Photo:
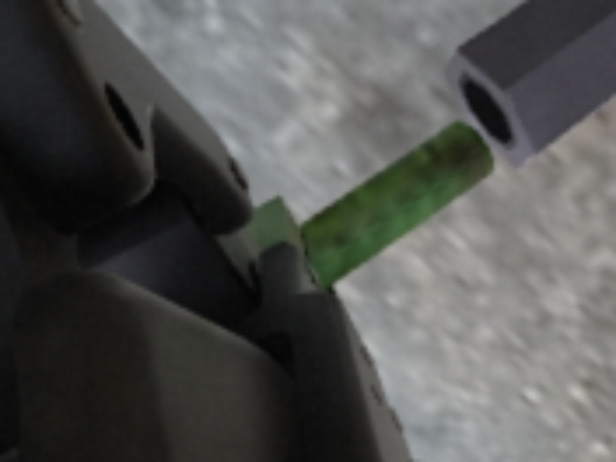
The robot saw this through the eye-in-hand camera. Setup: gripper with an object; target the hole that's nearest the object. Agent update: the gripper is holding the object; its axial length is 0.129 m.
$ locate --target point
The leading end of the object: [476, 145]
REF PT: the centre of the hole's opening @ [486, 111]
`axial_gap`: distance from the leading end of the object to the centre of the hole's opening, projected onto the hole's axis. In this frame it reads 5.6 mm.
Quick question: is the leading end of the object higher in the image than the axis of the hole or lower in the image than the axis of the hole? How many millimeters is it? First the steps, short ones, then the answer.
Leading end at [476, 145], hole at [486, 111]
Gap along the axis ≈ 5.6 mm
Pushed straight in, it lands at [499, 129]
Its miss has a component of 21.5 px down in the image
Scale that way ≈ 5.19 px/mm
Offset = 21.5 / 5.19 = 4.1 mm
Final answer: Lower, 4.1 mm
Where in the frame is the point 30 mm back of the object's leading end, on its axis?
[350, 232]
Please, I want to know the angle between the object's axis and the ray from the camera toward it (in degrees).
67°
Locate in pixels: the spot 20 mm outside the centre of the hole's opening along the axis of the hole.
[403, 170]
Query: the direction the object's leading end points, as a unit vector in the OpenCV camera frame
[0.82, -0.52, 0.24]
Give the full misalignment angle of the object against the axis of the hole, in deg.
6°
